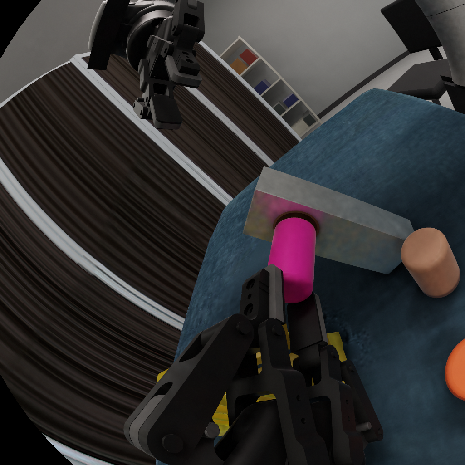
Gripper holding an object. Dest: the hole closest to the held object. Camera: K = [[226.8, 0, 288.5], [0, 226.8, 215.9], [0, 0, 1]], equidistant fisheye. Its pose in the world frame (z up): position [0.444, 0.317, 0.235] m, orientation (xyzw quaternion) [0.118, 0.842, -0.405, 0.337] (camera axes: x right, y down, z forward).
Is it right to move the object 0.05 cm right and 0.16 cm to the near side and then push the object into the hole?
No. That move goes the wrong way. Tilt the object's rear end 4 degrees to the far side, pivoting on its leading end. Shift the object 0.05 cm right and 0.16 cm to the far side. Then push it straight in.
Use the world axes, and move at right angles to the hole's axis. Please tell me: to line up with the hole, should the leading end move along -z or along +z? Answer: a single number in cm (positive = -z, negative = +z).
+0.15
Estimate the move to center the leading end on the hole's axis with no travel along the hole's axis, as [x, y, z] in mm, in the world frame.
[0.8, 0.0, -1.5]
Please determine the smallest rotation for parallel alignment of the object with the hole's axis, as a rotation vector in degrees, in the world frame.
[-2, 0, -4]
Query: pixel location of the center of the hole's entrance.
[296, 228]
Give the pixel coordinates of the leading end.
[294, 233]
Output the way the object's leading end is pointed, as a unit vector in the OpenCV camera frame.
[0.06, -0.60, 0.80]
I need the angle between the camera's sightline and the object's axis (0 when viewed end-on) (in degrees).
41 degrees
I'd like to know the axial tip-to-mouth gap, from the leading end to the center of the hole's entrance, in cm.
0.76 cm
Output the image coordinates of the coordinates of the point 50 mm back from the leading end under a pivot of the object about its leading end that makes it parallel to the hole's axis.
[288, 291]
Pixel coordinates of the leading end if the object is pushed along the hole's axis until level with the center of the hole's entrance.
[295, 226]
